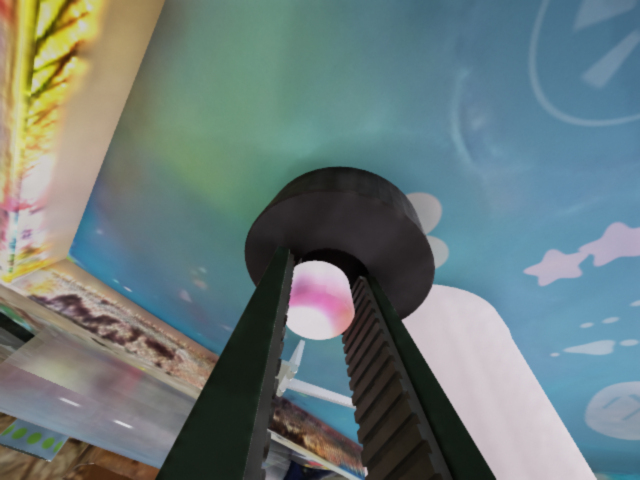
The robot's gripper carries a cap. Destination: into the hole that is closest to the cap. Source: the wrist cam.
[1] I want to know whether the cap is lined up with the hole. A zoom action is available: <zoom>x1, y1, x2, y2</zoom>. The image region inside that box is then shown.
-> <zoom>270, 160, 430, 320</zoom>
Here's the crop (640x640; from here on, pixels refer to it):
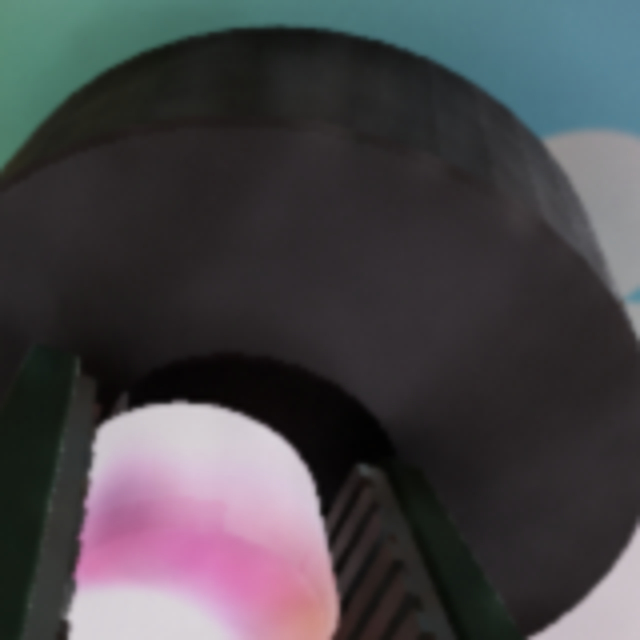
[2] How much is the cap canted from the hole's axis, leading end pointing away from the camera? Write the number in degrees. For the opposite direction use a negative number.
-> 8
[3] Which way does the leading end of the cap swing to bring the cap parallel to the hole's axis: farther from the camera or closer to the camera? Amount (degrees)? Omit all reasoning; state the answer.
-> closer, 8°
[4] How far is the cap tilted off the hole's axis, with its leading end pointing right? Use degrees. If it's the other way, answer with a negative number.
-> -9
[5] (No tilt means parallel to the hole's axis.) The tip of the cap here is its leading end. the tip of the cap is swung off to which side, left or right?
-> left
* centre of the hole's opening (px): (250, 473)
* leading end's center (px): (189, 510)
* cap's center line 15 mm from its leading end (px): (187, 623)
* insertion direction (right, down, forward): [0.18, -0.56, 0.81]
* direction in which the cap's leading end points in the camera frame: [0.00, -0.48, 0.88]
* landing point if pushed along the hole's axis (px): (200, 466)
